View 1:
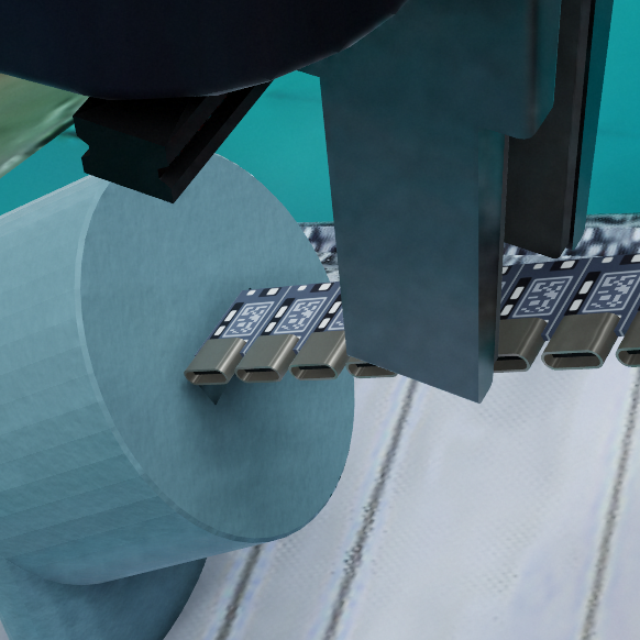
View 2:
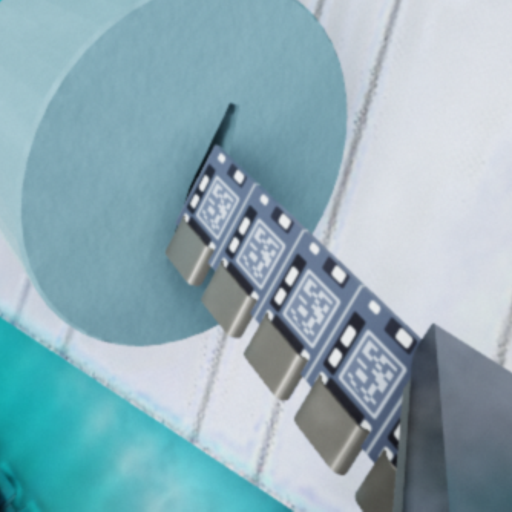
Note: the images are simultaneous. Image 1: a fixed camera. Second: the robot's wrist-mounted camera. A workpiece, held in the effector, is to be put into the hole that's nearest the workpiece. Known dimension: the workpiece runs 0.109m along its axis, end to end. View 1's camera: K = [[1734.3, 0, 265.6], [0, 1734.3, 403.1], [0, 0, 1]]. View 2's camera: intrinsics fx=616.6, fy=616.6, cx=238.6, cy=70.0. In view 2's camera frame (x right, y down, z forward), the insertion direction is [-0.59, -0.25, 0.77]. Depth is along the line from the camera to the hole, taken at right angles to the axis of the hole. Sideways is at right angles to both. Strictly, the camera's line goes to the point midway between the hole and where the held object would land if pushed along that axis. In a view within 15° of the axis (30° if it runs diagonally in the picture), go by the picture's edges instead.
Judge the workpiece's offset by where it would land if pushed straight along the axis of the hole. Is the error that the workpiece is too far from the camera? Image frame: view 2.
No

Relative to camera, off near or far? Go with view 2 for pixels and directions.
Near

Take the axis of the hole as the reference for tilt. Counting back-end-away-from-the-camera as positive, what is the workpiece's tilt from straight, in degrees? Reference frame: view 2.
9.4 degrees

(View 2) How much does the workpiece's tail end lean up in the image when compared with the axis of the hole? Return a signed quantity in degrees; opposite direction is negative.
-8.1
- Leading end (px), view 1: (212, 334)
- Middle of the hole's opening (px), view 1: (228, 339)
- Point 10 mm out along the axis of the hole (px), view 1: (276, 323)
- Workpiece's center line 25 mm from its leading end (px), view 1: (333, 324)
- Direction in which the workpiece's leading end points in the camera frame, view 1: [-0.73, 0.03, 0.69]
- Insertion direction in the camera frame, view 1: [-0.75, 0.23, 0.62]
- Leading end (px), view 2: (190, 196)
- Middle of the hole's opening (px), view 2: (212, 170)
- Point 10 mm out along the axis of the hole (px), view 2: (248, 193)
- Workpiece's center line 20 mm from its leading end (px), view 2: (266, 278)
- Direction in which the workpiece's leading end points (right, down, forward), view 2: [-0.59, -0.44, 0.68]
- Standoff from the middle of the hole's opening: 1.9 mm
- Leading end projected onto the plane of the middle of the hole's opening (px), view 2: (184, 191)
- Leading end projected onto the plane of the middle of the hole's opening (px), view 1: (203, 337)

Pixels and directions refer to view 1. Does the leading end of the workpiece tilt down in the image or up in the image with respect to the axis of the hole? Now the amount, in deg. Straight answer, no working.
10.4° up

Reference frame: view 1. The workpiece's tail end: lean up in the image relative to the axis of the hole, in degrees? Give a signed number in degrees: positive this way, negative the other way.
-10.4
